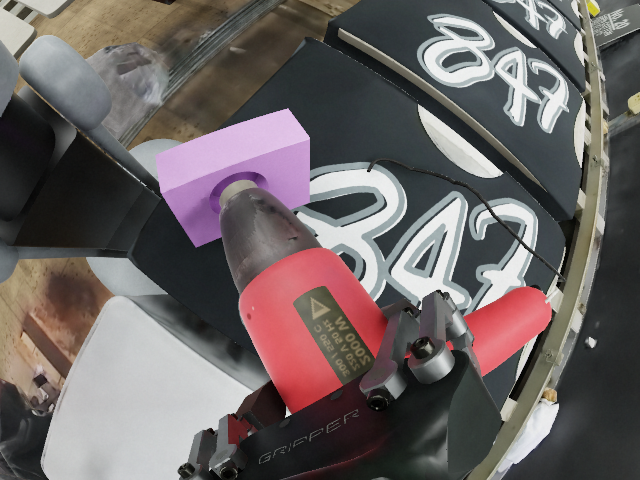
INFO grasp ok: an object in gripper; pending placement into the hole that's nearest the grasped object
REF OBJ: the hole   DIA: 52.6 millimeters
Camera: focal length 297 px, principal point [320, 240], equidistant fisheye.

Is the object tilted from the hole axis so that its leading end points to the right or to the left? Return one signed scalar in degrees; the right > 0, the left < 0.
-5
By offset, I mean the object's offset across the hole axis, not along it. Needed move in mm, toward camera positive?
-17.3 mm
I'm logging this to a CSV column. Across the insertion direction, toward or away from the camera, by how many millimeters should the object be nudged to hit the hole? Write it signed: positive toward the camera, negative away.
-17.3
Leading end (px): [238, 195]
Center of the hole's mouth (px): [239, 195]
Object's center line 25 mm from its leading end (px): [251, 218]
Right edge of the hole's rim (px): [268, 183]
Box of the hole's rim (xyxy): [209, 171, 268, 216]
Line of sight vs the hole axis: 50 degrees
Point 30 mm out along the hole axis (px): [250, 222]
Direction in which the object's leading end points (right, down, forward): [-0.52, -0.74, 0.43]
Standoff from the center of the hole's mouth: 14.5 mm
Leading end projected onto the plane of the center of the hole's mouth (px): [233, 182]
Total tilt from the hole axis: 5 degrees
